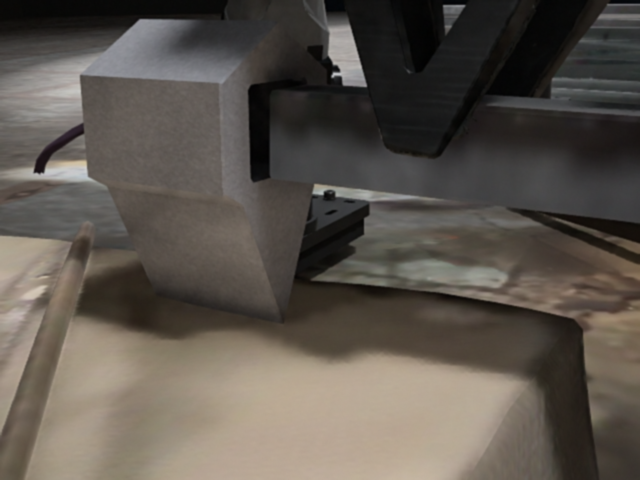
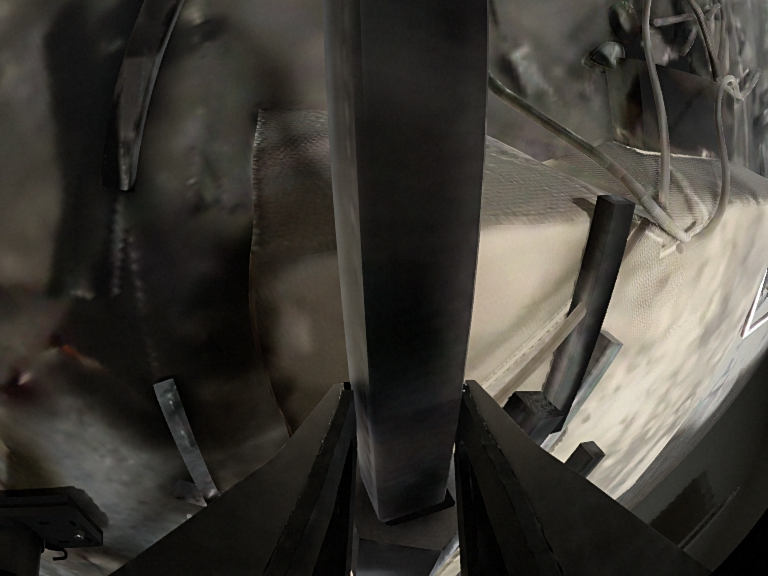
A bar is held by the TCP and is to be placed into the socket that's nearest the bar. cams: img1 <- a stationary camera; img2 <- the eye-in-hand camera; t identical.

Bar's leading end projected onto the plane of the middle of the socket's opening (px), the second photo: [401, 490]

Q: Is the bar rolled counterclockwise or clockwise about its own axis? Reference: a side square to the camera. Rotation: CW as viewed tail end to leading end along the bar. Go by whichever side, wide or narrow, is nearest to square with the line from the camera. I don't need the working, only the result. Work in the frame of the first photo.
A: Counterclockwise
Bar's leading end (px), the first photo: [292, 129]

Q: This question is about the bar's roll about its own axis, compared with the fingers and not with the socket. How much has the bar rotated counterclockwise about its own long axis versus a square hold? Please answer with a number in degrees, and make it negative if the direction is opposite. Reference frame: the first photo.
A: +21.4

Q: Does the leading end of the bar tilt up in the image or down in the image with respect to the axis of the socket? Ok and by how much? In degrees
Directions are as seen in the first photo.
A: Up, 0.2°
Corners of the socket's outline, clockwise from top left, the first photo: [247, 85], [307, 76], [308, 166], [250, 183]

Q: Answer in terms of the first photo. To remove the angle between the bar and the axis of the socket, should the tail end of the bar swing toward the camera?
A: Yes

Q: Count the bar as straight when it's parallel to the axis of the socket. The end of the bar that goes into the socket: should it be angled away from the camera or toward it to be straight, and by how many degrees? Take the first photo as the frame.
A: Away from the camera, 6.0°
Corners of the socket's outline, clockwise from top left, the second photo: [363, 472], [428, 455], [456, 505], [387, 527]

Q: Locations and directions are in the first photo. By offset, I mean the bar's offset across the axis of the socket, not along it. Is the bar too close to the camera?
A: No.

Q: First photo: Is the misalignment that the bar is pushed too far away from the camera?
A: Yes
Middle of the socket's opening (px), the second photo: [409, 489]
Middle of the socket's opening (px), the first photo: [279, 128]
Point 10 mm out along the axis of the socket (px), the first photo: [316, 131]
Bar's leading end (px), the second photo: [401, 487]
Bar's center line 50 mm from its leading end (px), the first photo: [506, 149]
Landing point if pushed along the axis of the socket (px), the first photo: [286, 129]

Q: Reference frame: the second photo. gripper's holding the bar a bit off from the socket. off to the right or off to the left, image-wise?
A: to the left

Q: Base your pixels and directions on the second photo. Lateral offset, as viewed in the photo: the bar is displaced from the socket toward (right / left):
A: Left
